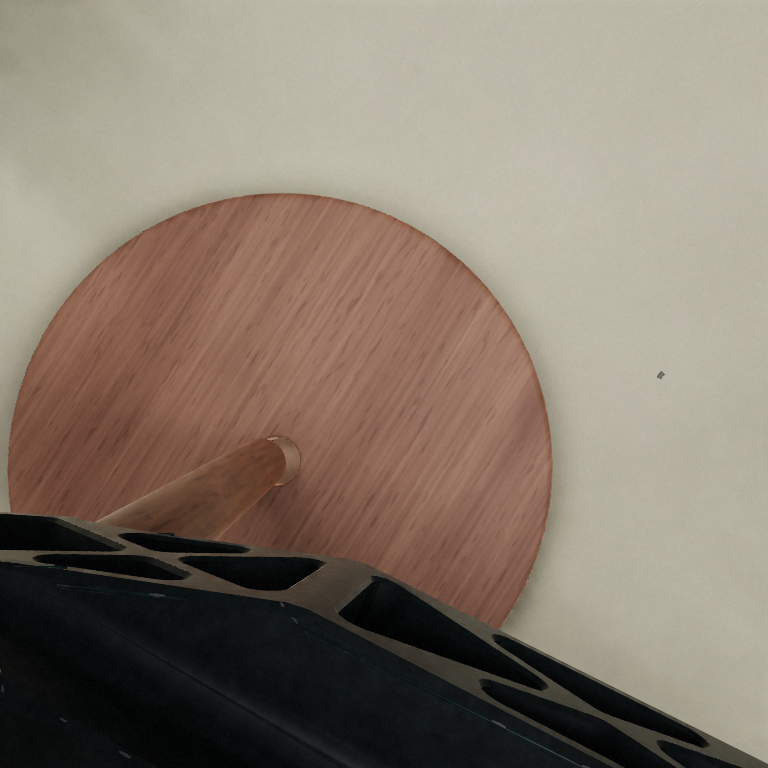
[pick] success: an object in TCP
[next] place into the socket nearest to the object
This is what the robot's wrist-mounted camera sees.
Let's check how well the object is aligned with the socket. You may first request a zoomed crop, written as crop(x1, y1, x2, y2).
crop(210, 400, 340, 530)
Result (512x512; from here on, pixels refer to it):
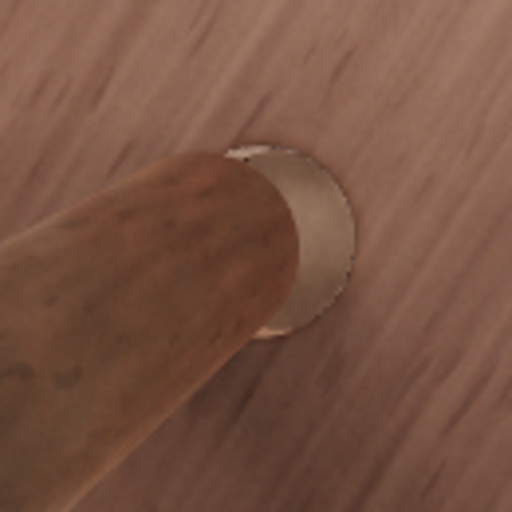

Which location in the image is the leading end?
(203, 248)

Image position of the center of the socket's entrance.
(258, 241)

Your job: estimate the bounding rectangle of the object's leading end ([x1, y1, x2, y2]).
[105, 150, 301, 345]

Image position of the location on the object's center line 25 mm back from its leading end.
(121, 307)

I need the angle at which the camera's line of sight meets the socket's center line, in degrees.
10

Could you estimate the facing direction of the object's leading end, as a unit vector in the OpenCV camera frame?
[0.03, -0.03, 1.00]

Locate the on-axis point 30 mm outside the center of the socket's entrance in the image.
(170, 248)

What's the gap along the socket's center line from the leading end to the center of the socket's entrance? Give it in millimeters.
Hard to tell from nearly end-on: probably 3 to 26 mm. A look from the side would settle it.

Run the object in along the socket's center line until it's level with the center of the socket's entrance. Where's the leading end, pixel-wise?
(259, 243)

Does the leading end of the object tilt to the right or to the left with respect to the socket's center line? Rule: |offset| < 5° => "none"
none

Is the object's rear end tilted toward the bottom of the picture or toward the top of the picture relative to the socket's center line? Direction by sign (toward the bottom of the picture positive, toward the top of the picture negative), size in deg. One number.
6

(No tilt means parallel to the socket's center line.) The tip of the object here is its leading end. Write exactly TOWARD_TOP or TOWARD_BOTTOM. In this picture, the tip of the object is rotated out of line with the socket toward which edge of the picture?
TOWARD_TOP

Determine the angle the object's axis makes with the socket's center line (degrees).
6
